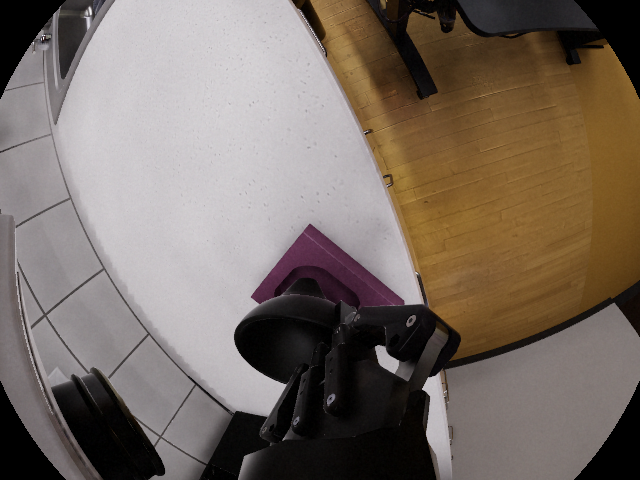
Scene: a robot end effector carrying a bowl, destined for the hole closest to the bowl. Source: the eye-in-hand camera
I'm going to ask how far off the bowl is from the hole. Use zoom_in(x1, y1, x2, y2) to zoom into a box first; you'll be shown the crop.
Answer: zoom_in(220, 220, 390, 390)
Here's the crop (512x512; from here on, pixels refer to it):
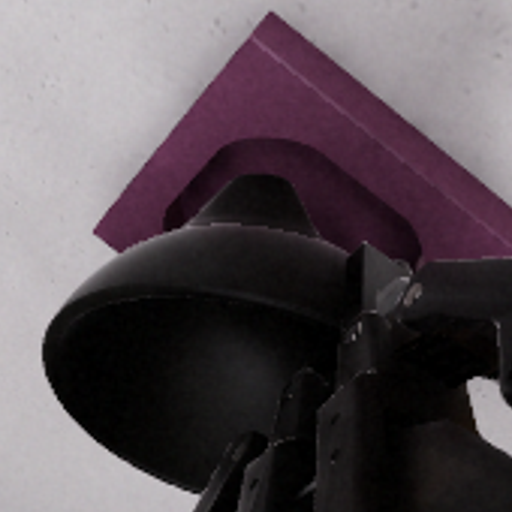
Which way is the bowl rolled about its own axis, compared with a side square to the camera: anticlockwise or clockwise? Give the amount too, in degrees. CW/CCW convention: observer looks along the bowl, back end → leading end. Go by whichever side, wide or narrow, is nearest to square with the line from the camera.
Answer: clockwise, 27°
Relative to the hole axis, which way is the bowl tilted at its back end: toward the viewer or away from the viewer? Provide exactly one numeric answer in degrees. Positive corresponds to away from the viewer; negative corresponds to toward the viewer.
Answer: 3
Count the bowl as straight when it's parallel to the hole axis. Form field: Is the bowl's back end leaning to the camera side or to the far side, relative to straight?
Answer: The back end leans 3° to the far side.
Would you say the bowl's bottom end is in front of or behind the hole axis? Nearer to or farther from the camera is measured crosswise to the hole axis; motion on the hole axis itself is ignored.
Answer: behind
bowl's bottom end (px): x=280, y=273
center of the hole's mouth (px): x=287, y=251
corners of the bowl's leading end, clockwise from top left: x=141, y=264, x=256, y=153, x=433, y=276, x=299, y=361
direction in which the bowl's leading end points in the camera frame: [0.17, -0.50, 0.85]
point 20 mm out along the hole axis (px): x=271, y=290
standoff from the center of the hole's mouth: 7.8 mm
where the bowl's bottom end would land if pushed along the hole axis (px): x=286, y=258
